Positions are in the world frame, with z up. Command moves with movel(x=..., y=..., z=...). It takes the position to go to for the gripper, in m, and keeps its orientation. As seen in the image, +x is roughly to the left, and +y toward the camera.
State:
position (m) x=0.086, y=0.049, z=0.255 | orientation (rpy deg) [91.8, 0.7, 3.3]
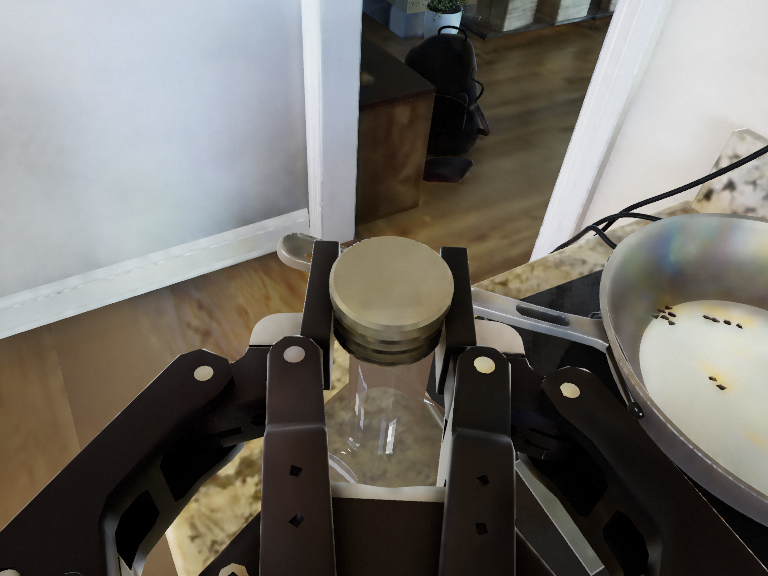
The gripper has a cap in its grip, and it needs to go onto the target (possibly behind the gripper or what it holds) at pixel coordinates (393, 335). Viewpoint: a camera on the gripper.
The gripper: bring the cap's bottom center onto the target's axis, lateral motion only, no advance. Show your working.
Now at x=0.086, y=0.049, z=0.255
Move by x=-0.002, y=-0.004, z=0.000
x: 0.086 - 0.002 = 0.084
y: 0.049 - 0.004 = 0.045
z: 0.255 + 0.000 = 0.255
=> movel(x=0.084, y=0.045, z=0.255)
